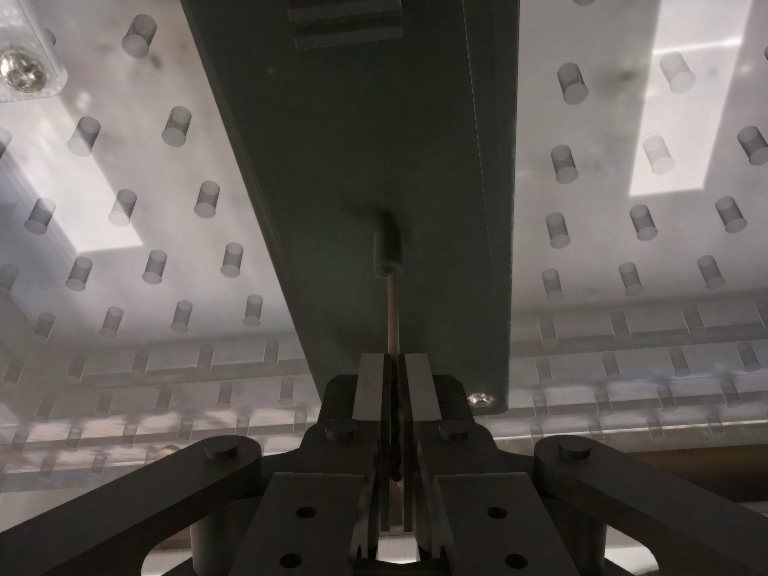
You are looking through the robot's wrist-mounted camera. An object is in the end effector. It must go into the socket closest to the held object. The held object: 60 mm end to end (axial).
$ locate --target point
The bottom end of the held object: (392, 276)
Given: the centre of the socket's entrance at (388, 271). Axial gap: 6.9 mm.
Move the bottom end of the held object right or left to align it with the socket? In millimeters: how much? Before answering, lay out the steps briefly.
Leading end at (392, 276), socket at (388, 271)
Gap along the axis ≈ 6.9 mm
Pushed straight in, it lands at (392, 257)
Its miss has a component of 3.6 px right
Scale that way ≈ 3.76 px/mm
Offset = 3.6 / 3.76 = 1.0 mm
So: 1.0 mm left
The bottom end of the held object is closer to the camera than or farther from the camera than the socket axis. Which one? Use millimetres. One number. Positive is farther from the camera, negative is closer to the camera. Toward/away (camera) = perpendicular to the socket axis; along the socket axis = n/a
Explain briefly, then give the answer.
Leading end at (392, 276), socket at (388, 271)
Gap along the axis ≈ 6.9 mm
Pushed straight in, it lands at (392, 257)
Its miss has a component of 14.4 px closer to the camera
Scale that way ≈ 2.6 px/mm
Offset = 14.4 / 2.6 = 5.5 mm
So: -5.5
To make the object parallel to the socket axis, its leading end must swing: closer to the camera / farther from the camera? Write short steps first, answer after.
Leading end at (392, 276)
50 mm back along its center line: (395, 438)
If it were straight, that would be at (396, 454)
The difference has a component of 14.2 px closer to the camera
At about 2.4 px/mm, that's 14.2 / 2.4 = 5.9 mm
Its rear end leans asin(5.9 / 50) = 7° that way, so its leading end points farther from the camera
So: Closer
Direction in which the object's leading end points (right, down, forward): [0.00, -0.66, 0.75]
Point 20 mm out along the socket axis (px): (389, 330)
